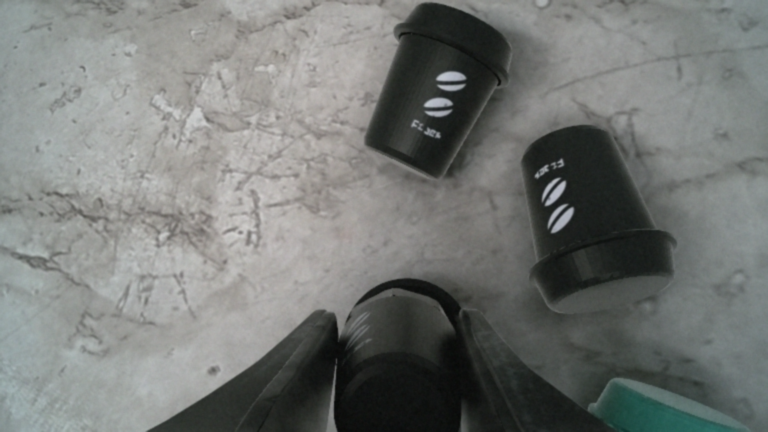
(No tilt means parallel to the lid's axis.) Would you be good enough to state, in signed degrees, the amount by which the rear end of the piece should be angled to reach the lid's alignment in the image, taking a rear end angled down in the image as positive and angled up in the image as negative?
-23°

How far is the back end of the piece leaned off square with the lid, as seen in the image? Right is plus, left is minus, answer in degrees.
9°

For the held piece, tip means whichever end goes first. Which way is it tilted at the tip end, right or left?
left
